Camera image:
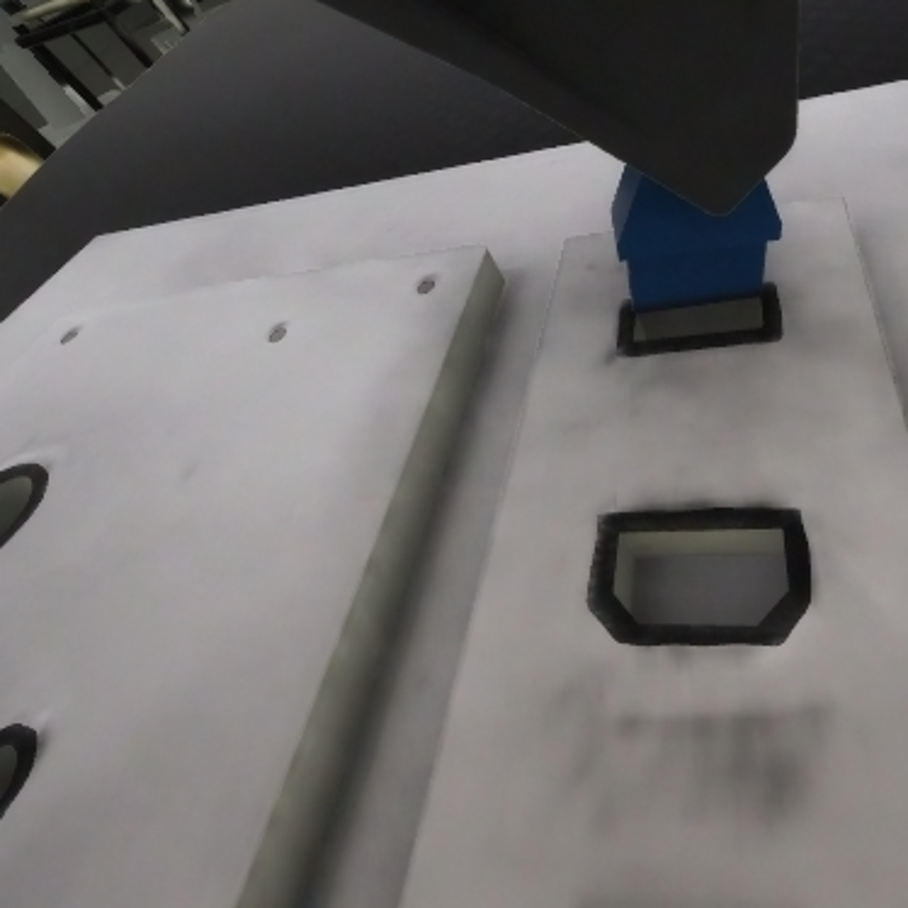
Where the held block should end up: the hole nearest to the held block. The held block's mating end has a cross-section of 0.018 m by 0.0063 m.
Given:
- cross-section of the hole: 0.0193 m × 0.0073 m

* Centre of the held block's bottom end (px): (693, 292)
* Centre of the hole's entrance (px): (695, 316)
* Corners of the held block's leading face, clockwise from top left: (629, 287), (749, 270), (761, 296), (634, 314)
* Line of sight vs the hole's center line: 44 degrees
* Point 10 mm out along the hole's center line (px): (683, 266)
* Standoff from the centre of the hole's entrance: 4.5 mm
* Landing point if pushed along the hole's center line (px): (698, 313)
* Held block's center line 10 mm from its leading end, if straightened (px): (681, 237)
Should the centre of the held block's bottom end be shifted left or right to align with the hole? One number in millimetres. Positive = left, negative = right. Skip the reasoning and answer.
0.5
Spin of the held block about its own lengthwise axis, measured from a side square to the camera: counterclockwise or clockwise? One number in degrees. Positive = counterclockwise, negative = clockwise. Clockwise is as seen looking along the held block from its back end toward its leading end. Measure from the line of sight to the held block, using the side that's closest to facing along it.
11
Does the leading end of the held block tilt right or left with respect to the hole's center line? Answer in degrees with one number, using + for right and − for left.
-10
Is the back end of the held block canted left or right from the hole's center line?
Right
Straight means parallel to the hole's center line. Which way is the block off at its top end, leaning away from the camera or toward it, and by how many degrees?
Away from the camera, 4°
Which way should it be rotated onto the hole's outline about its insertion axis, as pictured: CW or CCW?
CW
